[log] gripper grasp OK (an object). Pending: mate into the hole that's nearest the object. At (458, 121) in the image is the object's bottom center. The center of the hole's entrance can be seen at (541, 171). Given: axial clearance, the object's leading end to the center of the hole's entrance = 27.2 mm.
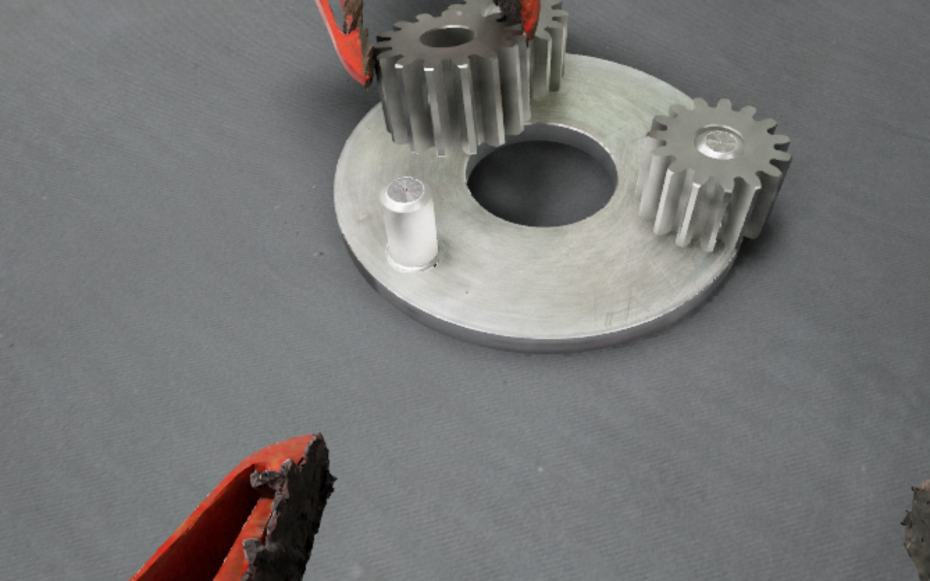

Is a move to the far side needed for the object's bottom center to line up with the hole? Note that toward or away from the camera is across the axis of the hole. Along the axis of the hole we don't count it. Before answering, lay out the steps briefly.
Bottom at (458, 121), hole at (541, 171)
Gap along the axis ≈ 27.2 mm
Pushed straight in, it lands at (462, 189)
Its miss has a component of 18.1 px to the near side
Scale that way ≈ 2.08 px/mm
Offset = 18.1 / 2.08 = 8.7 mm
Answer: Yes

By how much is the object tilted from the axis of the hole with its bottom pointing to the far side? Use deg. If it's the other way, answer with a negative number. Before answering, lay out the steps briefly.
Bottom at (458, 121)
20 mm back along its center line: (450, 55)
If it were straight, that would be at (455, 62)
The difference has a component of 8.4 px to the far side
At about 2.13 px/mm, that's 8.4 / 2.13 = 3.9 mm
Its top leans asin(3.9 / 20) = 11° that way, so its bottom points to the near side
Answer: -11

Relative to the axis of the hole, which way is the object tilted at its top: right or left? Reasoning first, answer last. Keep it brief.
Bottom at (458, 121)
20 mm back along its center line: (450, 55)
If it were straight, that would be at (455, 62)
The difference has a component of 5.5 px left
At about 3.61 px/mm, that's 5.5 / 3.61 = 1.5 mm
Its top leans asin(1.5 / 20) = 4° that way, so its bottom points right
Answer: Left
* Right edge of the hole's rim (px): (617, 171)
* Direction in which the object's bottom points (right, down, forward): [0.07, 0.74, 0.67]
